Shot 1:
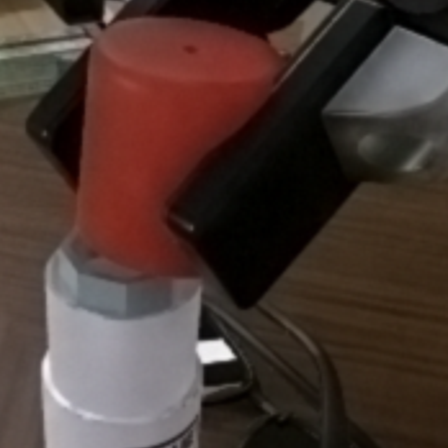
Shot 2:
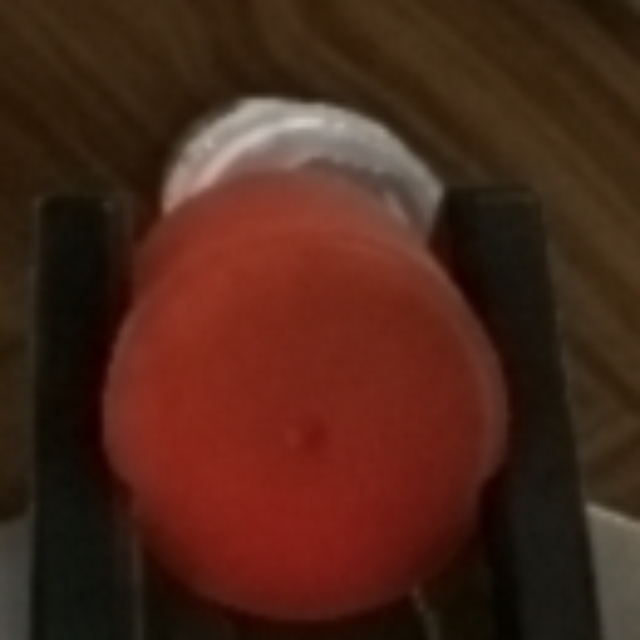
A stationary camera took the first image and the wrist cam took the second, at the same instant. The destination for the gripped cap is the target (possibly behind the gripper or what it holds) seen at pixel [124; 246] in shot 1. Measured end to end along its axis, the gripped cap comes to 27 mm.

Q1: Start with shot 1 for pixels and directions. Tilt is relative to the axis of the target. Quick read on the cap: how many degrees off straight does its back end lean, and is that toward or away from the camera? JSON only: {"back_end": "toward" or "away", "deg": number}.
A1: {"back_end": "away", "deg": 3.4}
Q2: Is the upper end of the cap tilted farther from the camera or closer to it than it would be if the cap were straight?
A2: farther
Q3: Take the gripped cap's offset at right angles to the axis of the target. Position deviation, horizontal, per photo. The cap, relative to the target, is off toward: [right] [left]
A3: Right
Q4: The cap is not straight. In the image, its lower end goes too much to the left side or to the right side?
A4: left
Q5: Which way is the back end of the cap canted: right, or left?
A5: It's canted right.
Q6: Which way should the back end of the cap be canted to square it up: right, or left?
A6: It should be canted left.
